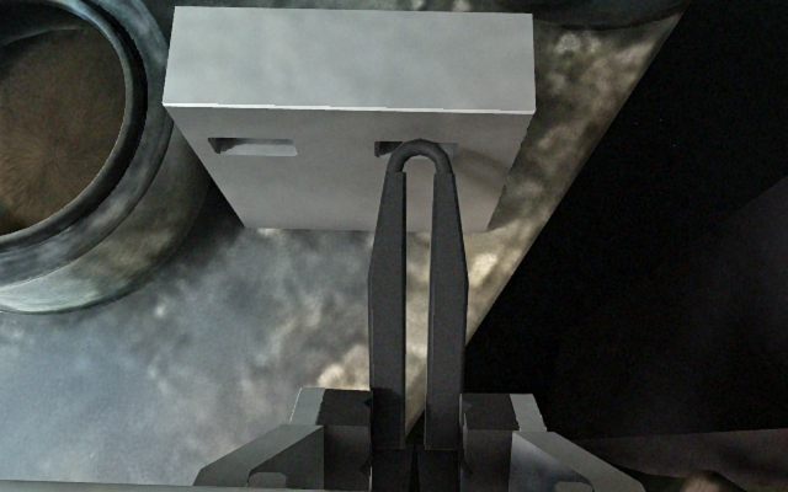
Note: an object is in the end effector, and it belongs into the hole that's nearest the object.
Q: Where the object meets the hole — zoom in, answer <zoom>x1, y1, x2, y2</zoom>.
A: <zoom>180, 42, 630, 492</zoom>
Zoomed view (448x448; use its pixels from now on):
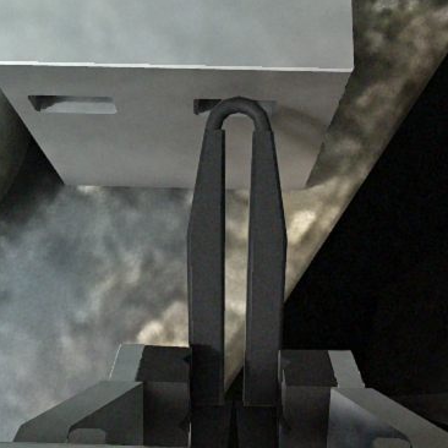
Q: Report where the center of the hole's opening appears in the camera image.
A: [235, 108]
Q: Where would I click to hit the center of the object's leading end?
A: [238, 96]
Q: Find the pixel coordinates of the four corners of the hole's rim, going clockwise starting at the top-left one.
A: [192, 98], [279, 100], [275, 117], [194, 115]
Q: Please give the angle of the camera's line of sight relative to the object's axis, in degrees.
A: 65 degrees
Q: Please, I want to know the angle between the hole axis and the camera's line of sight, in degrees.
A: 66 degrees
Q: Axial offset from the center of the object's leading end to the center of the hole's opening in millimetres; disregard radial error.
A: 2.2 mm
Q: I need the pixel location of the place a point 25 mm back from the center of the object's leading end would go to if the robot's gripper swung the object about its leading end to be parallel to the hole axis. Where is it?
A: [237, 198]
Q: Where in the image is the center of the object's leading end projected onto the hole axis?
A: [235, 116]
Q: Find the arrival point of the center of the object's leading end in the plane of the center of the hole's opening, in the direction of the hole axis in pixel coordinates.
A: [239, 88]
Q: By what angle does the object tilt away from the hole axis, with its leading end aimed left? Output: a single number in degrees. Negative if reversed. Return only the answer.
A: 0
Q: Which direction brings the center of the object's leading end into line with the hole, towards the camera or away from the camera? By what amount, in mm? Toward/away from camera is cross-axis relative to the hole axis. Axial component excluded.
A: Away, 11.4 mm
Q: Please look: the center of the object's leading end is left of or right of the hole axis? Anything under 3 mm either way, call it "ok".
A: ok
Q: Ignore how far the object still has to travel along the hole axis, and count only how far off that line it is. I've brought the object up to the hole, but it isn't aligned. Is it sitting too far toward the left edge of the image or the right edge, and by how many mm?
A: The right edge, 0.8 mm
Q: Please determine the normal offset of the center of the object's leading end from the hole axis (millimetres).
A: 11.4 mm
